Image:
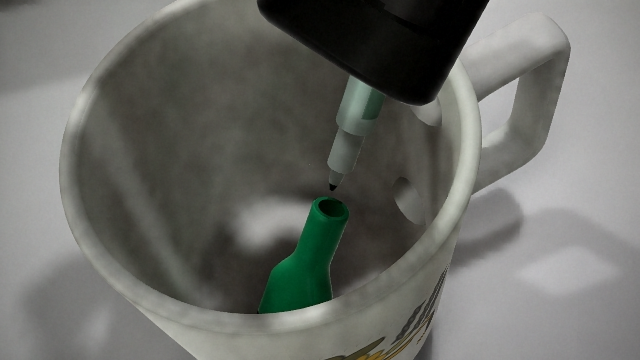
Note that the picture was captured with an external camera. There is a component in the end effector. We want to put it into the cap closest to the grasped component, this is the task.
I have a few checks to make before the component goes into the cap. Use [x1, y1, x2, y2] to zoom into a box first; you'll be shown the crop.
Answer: [240, 90, 410, 260]
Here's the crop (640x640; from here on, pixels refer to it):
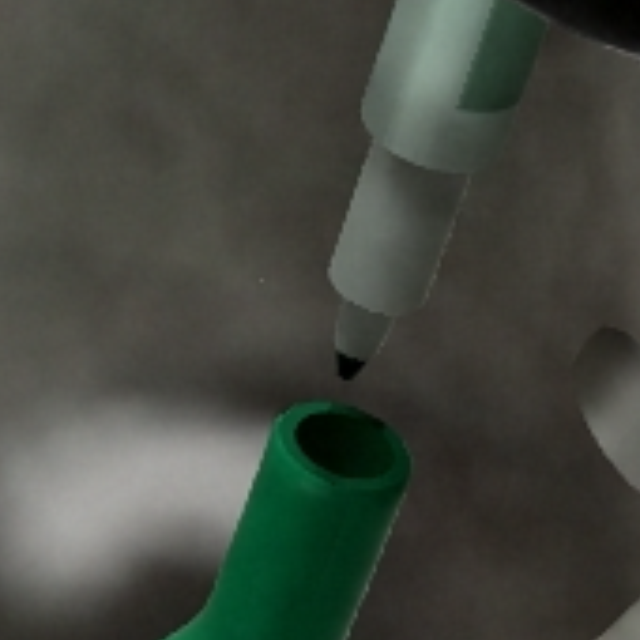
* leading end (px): (344, 378)
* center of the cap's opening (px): (344, 445)
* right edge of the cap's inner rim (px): (393, 464)
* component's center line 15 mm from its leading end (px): (404, 206)
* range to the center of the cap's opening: 24.6 cm
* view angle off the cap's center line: 55°
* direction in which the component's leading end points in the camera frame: [-0.26, 0.77, 0.57]
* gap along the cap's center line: 0.0028 m
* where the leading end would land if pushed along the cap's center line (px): (332, 409)
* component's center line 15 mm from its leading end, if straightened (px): (408, 205)
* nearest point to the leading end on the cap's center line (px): (356, 414)

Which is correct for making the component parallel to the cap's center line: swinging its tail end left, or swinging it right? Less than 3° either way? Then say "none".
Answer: none

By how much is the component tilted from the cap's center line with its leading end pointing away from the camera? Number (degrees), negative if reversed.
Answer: 1

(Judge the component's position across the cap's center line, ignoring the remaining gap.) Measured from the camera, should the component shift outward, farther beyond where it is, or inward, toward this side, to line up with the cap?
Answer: Inward

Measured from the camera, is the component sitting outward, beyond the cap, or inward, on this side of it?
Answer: Outward
